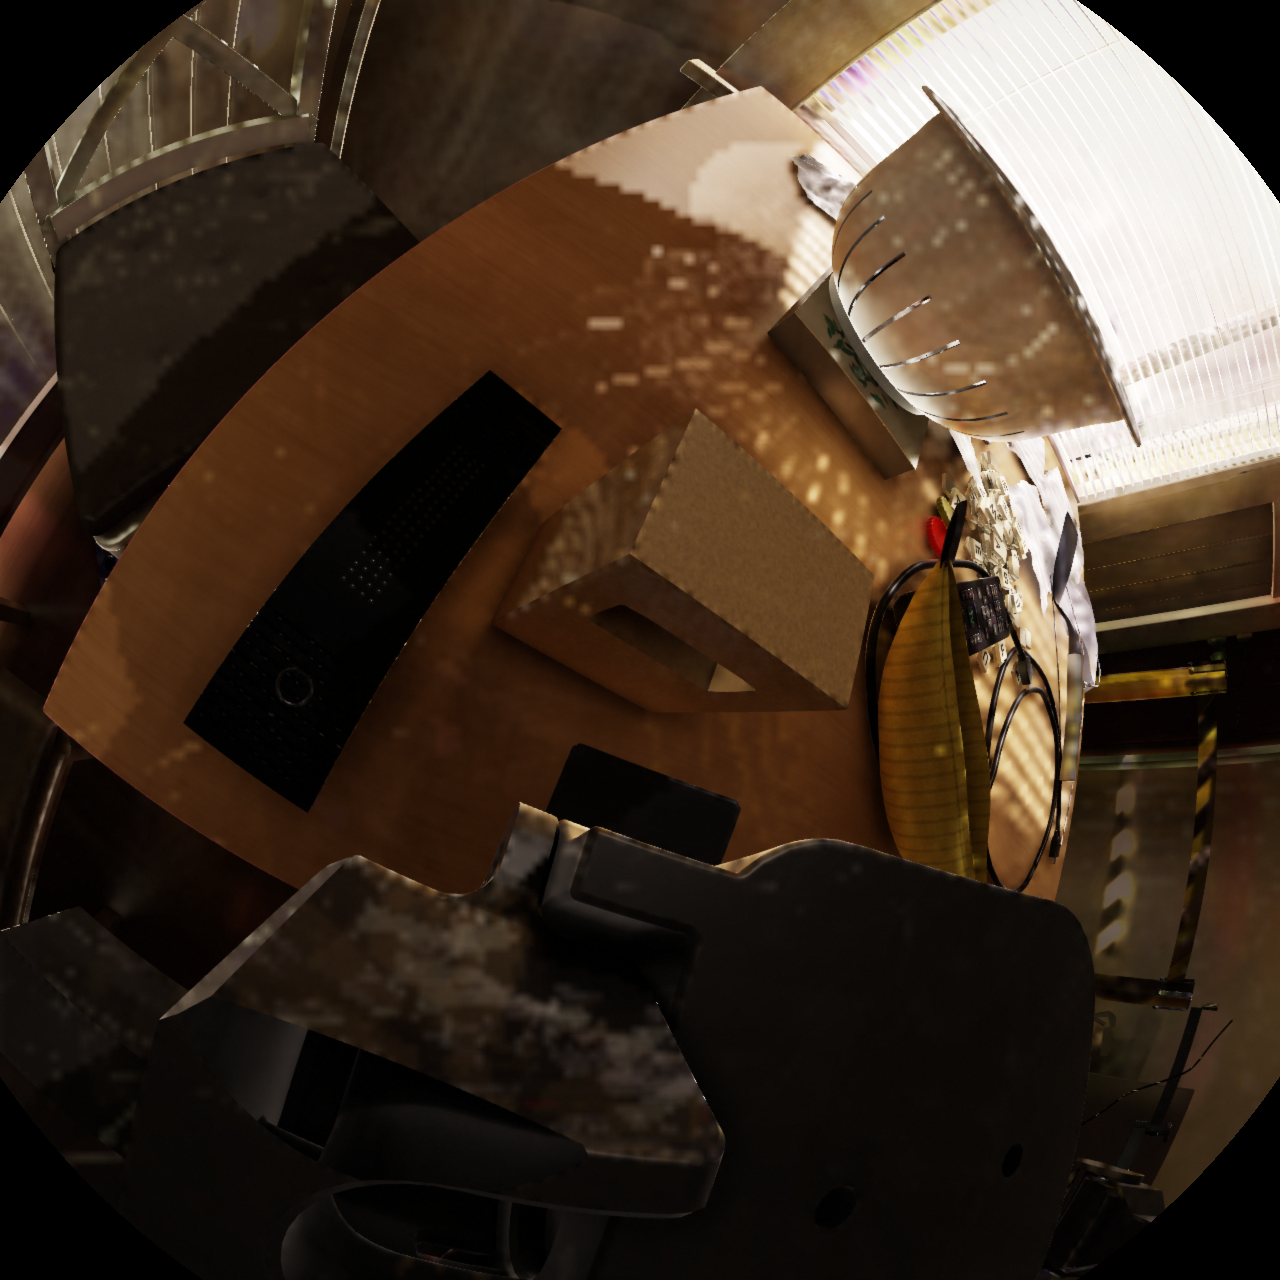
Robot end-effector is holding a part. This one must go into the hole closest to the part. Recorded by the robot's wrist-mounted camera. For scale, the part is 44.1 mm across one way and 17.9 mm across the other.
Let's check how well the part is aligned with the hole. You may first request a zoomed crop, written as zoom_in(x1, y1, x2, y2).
zoom_in(510, 490, 910, 890)
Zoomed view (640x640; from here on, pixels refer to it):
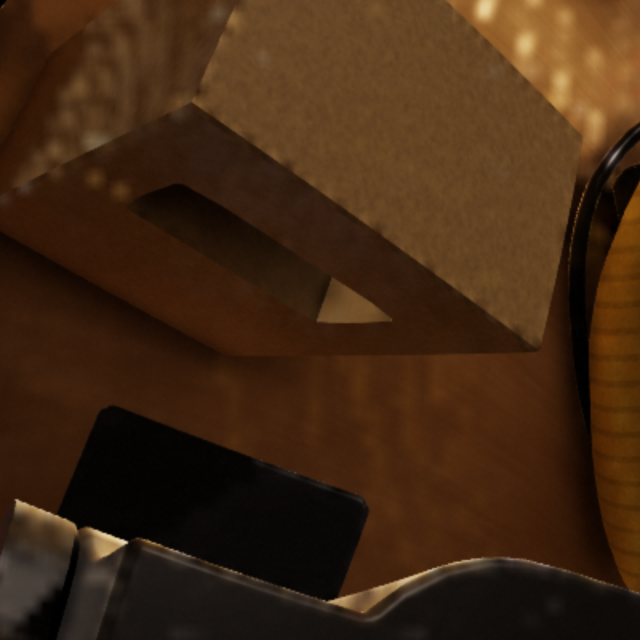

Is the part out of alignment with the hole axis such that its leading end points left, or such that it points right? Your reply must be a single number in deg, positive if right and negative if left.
+1

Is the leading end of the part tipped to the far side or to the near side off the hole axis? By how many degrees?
Near side, 3°

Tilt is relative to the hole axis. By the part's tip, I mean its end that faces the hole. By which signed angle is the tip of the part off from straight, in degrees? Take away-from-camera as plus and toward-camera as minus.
-3°

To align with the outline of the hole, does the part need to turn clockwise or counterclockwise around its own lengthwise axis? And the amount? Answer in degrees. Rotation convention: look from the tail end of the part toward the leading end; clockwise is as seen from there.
Clockwise, 38°

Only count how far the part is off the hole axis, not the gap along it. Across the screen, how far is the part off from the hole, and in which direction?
7.5 mm to the right

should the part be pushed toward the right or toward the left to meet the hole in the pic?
toward the left
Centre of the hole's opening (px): (261, 262)
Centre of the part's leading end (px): (238, 455)
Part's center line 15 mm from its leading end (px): (204, 542)
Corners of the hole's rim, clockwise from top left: (117, 202), (183, 181), (399, 320), (319, 324)
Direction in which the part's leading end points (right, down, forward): [0.36, -0.89, 0.29]
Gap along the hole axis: 32.1 mm
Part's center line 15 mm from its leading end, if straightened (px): (205, 543)
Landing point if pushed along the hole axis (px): (302, 277)
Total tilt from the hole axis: 3°
